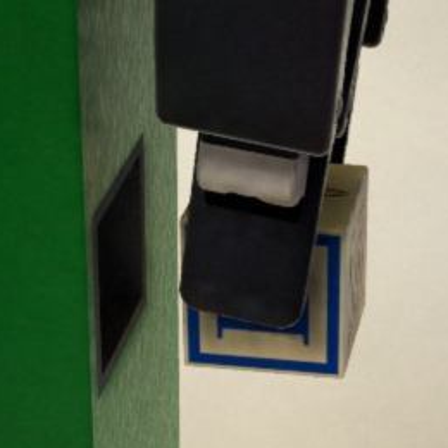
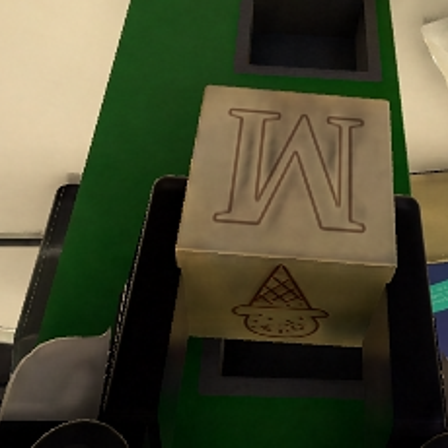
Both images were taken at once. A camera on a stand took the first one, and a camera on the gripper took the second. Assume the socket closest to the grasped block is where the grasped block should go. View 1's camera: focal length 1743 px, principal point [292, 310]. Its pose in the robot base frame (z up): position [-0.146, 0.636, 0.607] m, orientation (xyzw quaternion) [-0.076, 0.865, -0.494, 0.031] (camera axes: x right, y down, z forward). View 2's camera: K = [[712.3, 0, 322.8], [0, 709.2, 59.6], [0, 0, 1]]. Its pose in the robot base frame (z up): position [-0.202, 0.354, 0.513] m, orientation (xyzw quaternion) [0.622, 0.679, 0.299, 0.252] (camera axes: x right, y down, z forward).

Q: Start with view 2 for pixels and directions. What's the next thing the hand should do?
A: Move the grasped block 5.6 mm right. Then push it straight in.
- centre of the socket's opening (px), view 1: [121, 263]
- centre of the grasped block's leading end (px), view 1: [199, 258]
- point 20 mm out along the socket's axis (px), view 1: [228, 274]
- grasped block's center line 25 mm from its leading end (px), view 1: [332, 268]
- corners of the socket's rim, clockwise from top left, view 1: [139, 153], [142, 295], [102, 376], [96, 226]
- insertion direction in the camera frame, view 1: [-0.99, -0.10, 0.13]
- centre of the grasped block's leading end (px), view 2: [280, 259]
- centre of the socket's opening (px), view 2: [306, 297]
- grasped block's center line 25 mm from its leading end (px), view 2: [291, 183]
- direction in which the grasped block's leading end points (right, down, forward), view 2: [-0.10, 0.67, 0.73]
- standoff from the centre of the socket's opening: 13.4 mm
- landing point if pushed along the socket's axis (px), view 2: [276, 294]
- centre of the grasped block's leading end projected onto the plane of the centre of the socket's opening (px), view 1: [128, 251]

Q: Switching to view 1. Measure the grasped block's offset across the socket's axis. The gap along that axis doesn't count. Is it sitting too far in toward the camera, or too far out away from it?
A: Too far out away from it

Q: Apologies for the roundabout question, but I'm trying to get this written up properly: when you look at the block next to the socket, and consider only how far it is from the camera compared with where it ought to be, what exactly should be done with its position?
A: Move it closer to the camera
